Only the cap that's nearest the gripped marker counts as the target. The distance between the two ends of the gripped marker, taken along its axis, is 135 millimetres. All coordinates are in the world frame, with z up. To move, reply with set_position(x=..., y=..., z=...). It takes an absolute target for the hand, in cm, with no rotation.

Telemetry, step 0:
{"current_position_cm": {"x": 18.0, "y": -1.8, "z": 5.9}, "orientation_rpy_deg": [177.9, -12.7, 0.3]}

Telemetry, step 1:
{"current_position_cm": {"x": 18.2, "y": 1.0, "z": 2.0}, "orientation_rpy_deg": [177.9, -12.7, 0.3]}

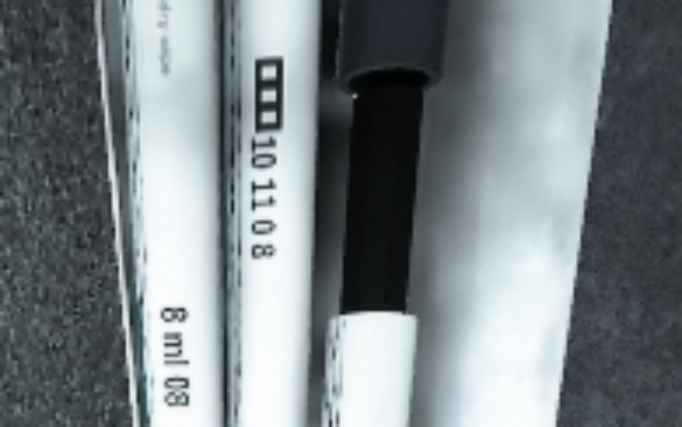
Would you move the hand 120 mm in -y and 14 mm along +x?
set_position(x=19.6, y=-11.0, z=2.0)
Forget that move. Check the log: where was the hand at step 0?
{"x": 18.0, "y": -1.8, "z": 5.9}
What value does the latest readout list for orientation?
[177.9, -12.7, 0.3]
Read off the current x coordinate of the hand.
18.2
